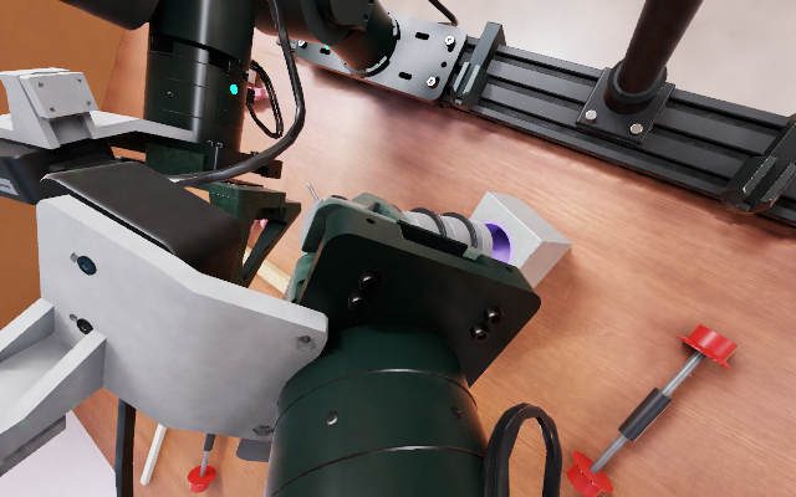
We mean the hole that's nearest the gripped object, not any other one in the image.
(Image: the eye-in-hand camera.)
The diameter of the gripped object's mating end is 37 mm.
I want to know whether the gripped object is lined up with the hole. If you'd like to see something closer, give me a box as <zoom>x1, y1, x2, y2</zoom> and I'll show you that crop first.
<zoom>400, 190, 530, 320</zoom>
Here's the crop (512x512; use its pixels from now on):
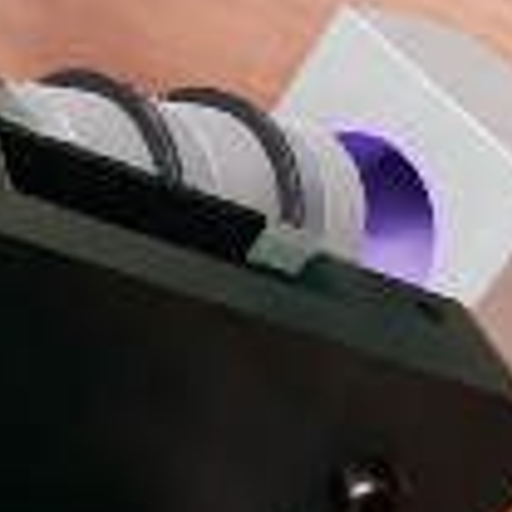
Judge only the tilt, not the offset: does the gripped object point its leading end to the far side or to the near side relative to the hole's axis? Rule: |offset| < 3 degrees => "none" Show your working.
Leading end at [279, 213]
10 mm back along its center line: [248, 212]
If it were straight, that would be at [243, 211]
The difference has a component of 5.3 px to the near side
At about 4.04 px/mm, that's 5.3 / 4.04 = 1.3 mm
Its tail end leans asin(1.3 / 10) = 7° that way, so its leading end points to the far side
So: Far side
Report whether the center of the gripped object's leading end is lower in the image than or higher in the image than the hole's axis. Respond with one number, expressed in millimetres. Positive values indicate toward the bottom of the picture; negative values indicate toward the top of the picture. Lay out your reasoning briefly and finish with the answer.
Leading end at [279, 213], hole at [342, 237]
Gap along the axis ≈ 18.1 mm
Pushed straight in, it lands at [340, 217]
Its miss has a component of 20.0 px toward the top of the picture
Scale that way ≈ 4.98 px/mm
Offset = 20.0 / 4.98 = 4.0 mm
So: -4.0
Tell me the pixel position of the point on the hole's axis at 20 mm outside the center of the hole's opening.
[274, 234]
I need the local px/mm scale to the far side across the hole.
4.1
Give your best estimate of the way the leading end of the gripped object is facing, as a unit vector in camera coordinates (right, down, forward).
[0.71, 0.01, 0.70]
